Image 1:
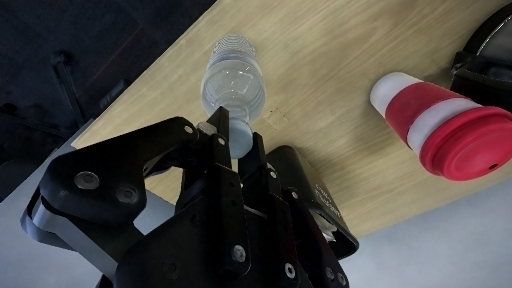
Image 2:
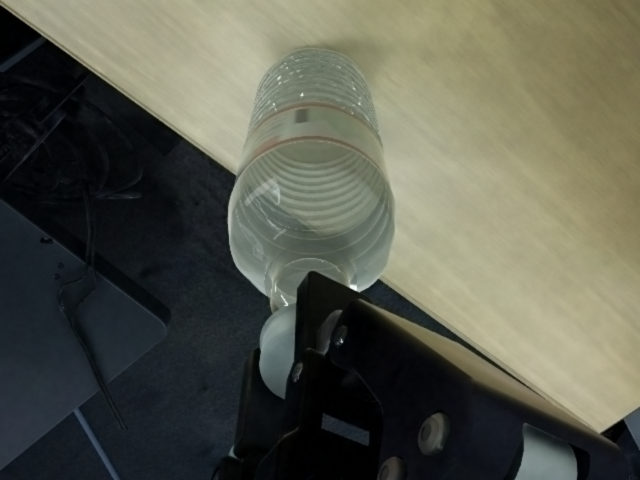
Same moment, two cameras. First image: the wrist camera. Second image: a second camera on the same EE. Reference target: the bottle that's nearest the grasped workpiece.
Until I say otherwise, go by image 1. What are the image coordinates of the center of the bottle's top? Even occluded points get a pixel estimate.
(233, 116)
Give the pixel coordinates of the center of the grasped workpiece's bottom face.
(232, 135)
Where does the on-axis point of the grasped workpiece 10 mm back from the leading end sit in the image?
(233, 142)
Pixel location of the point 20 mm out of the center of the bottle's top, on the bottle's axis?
(232, 130)
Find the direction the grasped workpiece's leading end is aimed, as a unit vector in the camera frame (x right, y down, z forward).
[-0.13, -0.57, 0.81]
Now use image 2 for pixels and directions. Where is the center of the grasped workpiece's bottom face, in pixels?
(310, 343)
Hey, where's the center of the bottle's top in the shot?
(310, 290)
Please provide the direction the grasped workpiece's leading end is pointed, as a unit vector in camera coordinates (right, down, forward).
[0.05, -0.48, 0.88]
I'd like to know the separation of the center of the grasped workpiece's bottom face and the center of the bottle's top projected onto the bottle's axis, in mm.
26.0 mm
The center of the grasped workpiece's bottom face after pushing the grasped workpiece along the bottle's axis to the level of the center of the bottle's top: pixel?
(311, 290)
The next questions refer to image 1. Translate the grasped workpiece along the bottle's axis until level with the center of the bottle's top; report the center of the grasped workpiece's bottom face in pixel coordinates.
(233, 117)
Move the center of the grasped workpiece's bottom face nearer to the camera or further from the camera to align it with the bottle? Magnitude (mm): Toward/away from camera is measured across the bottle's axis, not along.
nearer, 0.3 mm
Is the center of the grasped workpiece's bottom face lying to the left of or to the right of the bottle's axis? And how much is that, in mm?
right, 0.1 mm
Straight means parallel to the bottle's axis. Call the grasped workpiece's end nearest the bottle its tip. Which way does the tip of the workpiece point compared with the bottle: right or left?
Left
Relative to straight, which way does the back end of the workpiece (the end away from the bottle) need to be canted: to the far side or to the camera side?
Far side
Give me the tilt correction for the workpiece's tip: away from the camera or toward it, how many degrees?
Toward the camera, 2°
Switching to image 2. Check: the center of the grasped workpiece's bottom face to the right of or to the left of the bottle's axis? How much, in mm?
right, 0.3 mm
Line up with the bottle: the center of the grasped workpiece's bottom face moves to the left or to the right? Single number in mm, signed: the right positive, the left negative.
-0.3
